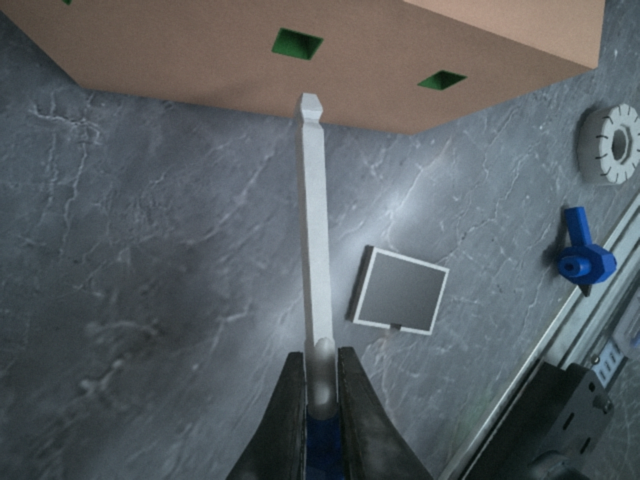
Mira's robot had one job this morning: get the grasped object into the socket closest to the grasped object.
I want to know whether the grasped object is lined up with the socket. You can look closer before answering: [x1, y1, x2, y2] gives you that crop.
[190, 0, 430, 240]
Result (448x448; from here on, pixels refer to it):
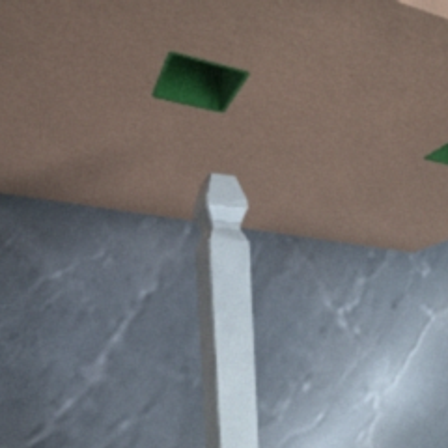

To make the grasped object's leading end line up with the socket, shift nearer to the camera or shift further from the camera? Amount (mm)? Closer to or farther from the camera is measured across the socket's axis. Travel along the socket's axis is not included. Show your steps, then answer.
Leading end at (218, 178), socket at (198, 85)
Gap along the axis ≈ 11.5 mm
Pushed straight in, it lands at (219, 103)
Its miss has a component of 16.7 px further from the camera
Scale that way ≈ 3.68 px/mm
Offset = 16.7 / 3.68 = 4.5 mm
=> nearer, 4.5 mm

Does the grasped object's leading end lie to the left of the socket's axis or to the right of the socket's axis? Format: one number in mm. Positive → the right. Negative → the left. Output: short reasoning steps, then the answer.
Leading end at (218, 178), socket at (198, 85)
Gap along the axis ≈ 11.5 mm
Pushed straight in, it lands at (219, 103)
Its miss has a component of 20.4 px to the right
Scale that way ≈ 6.49 px/mm
Offset = 20.4 / 6.49 = 3.1 mm
=> 3.1

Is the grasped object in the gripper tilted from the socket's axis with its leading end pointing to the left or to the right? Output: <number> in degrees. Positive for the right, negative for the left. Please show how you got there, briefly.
Leading end at (218, 178)
30 mm back along its center line: (227, 366)
If it were straight, that would be at (215, 366)
The difference has a component of 12.0 px to the right
At about 5.98 px/mm, that's 12.0 / 5.98 = 2.0 mm
Its back end leans asin(2.0 / 30) = 4° that way, so its leading end points to the left
=> -4
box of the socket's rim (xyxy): [155, 54, 246, 110]
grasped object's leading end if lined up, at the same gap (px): (198, 165)
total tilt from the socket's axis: 4 degrees
